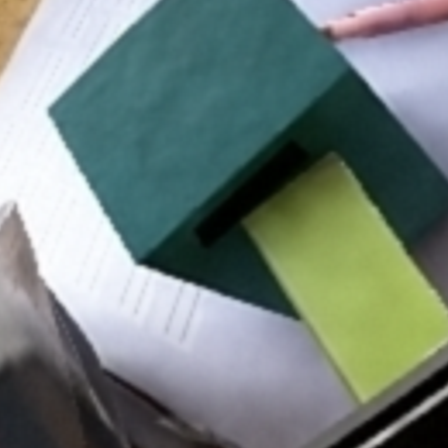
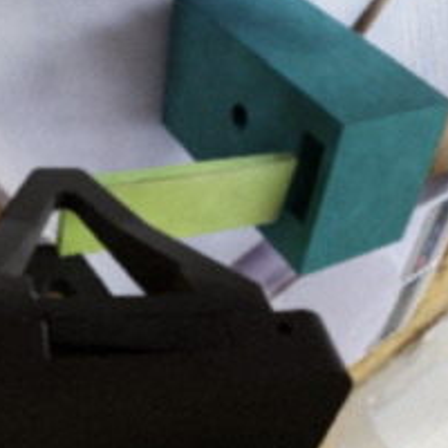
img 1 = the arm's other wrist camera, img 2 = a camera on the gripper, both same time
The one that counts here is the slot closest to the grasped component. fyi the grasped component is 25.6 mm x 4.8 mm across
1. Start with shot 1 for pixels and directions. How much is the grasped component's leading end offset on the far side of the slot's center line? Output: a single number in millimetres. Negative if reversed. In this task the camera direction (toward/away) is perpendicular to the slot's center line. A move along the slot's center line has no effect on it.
4.7
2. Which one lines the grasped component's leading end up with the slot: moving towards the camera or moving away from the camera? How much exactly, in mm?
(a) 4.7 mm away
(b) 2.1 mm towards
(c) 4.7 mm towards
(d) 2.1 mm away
c
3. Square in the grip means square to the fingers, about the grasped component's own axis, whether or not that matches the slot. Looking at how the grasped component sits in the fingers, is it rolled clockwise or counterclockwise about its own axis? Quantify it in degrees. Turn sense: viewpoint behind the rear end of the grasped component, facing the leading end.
Clockwise, 0.8°
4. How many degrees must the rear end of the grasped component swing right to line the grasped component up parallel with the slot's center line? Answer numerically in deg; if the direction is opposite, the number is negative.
4.1
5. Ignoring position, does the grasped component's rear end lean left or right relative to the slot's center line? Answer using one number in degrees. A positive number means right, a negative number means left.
-4.1
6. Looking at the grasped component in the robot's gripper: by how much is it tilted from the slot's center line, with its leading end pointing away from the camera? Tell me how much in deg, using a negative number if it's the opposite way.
-3.8
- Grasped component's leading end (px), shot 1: (290, 188)
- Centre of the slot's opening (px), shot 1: (248, 196)
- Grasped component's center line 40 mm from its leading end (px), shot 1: (390, 339)
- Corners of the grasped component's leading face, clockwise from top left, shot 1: (240, 221), (333, 150), (340, 156), (249, 225)
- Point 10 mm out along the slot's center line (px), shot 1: (272, 230)
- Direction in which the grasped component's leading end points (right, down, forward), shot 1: [-0.53, -0.74, 0.43]
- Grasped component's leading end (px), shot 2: (282, 187)
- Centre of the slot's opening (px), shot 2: (304, 178)
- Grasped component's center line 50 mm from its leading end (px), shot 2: (144, 207)
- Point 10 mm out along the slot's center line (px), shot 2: (278, 185)
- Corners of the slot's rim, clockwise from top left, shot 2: (304, 128), (325, 146), (303, 225), (284, 206)
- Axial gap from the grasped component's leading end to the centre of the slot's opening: 2.2 mm
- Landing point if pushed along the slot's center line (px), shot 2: (288, 185)
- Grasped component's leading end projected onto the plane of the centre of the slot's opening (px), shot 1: (284, 181)
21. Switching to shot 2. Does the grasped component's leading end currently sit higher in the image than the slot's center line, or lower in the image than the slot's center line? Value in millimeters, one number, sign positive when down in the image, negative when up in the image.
1.0
